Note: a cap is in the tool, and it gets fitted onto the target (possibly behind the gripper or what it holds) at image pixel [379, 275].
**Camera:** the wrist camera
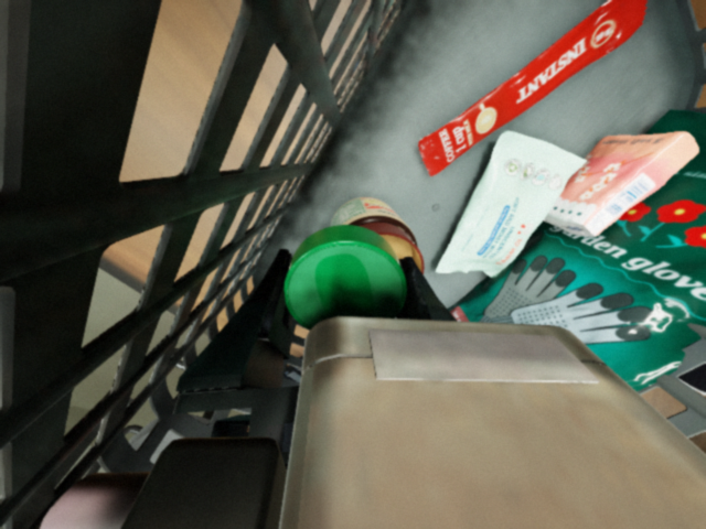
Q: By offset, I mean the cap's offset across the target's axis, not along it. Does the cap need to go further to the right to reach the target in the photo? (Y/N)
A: Y

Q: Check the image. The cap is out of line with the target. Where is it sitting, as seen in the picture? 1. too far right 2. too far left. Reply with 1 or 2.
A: 2

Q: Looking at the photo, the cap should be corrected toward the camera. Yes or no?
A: No

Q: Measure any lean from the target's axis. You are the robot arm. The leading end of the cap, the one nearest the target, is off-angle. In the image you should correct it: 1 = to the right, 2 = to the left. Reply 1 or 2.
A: 2

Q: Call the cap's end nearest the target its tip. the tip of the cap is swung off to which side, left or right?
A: right
